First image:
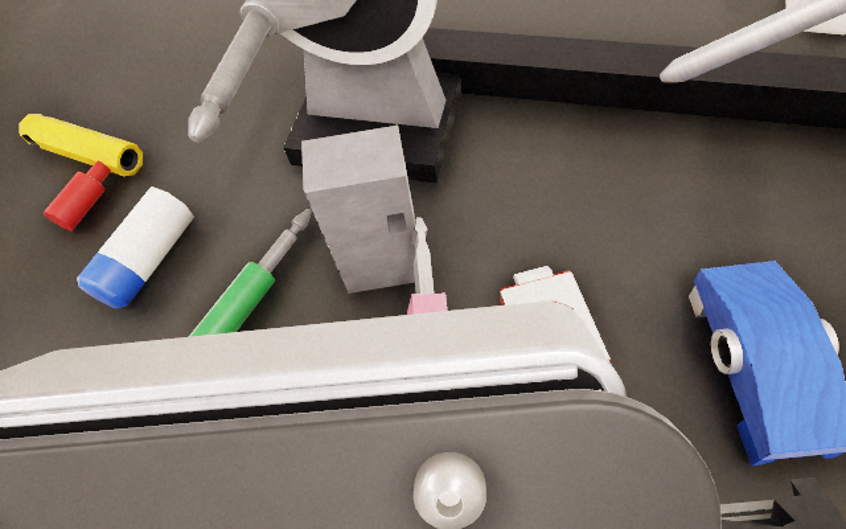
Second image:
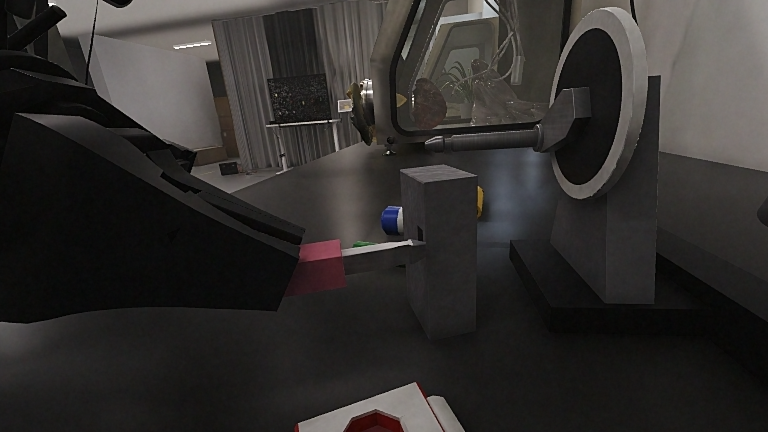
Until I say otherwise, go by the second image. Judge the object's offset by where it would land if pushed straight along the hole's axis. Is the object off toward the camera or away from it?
toward

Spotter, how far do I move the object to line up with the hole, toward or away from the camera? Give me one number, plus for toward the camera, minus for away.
-7.3 mm

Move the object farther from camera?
Yes

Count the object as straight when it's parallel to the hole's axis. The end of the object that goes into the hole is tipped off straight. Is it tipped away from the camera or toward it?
toward

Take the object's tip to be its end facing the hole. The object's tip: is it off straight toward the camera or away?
Toward, by 3.4°.

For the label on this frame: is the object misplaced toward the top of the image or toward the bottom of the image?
Bottom

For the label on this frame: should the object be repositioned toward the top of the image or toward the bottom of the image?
Top

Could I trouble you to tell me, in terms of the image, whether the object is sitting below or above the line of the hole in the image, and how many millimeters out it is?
Below, 4.3 mm
